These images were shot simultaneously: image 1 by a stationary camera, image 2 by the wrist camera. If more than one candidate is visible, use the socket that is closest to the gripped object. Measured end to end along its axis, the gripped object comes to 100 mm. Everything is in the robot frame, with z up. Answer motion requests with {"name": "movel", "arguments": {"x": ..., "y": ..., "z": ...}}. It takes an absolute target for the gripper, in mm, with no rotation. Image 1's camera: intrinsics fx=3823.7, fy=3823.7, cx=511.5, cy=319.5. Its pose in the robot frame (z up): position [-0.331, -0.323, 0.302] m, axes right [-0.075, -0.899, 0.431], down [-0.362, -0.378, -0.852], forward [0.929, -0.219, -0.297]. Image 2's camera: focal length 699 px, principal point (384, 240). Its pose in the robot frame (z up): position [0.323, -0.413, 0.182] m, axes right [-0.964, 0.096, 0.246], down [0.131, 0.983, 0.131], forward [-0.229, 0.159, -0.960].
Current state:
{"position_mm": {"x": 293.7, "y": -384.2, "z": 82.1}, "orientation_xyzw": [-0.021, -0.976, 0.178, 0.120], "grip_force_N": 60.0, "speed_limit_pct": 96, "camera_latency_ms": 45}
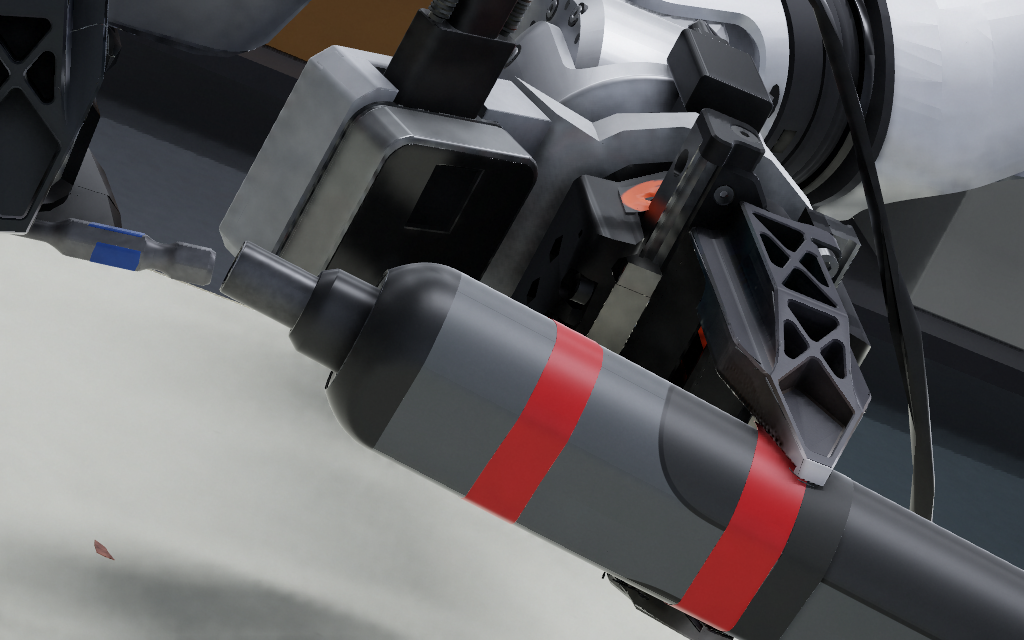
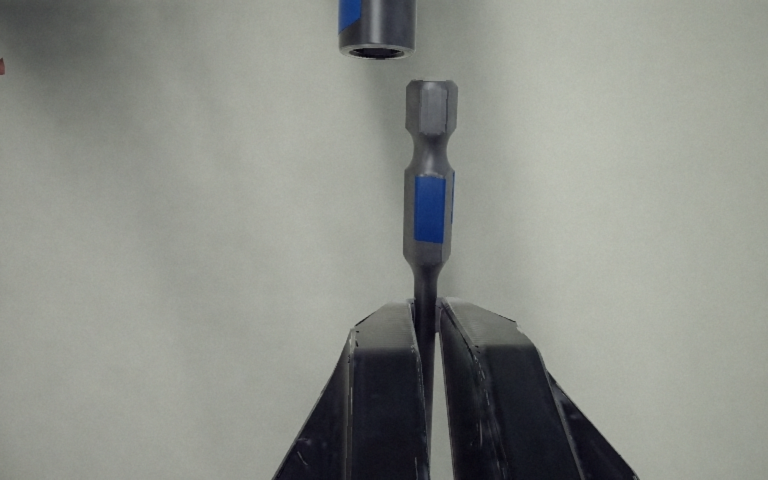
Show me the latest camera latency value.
45 ms

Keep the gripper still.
{"name": "movel", "arguments": {"x": 293.7, "y": -384.2, "z": 82.1}}
